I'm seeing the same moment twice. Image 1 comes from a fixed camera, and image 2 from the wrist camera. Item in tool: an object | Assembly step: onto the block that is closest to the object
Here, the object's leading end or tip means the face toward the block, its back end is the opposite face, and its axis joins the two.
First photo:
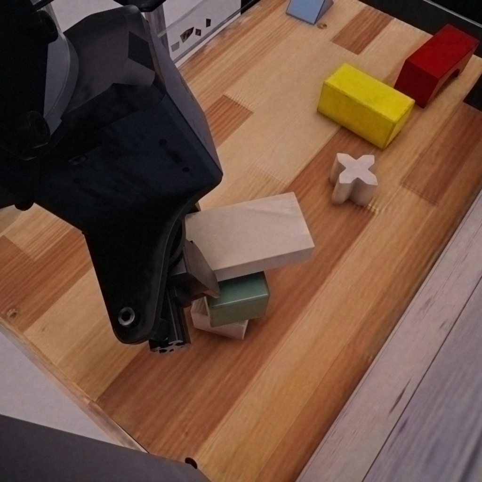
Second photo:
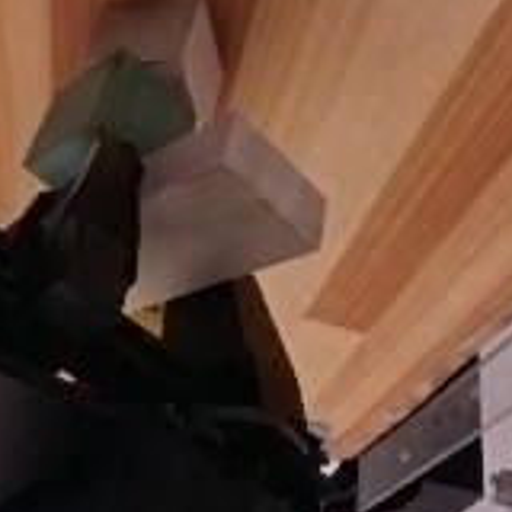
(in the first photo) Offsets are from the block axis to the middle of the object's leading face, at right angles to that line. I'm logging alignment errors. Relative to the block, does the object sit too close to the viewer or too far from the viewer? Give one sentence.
It sits too far from the viewer.
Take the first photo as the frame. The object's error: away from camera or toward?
Away from the camera.
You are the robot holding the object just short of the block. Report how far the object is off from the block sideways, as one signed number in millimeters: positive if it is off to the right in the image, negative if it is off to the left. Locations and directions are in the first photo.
-12 mm
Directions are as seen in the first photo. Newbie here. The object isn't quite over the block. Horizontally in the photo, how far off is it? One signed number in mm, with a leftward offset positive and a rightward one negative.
+12 mm
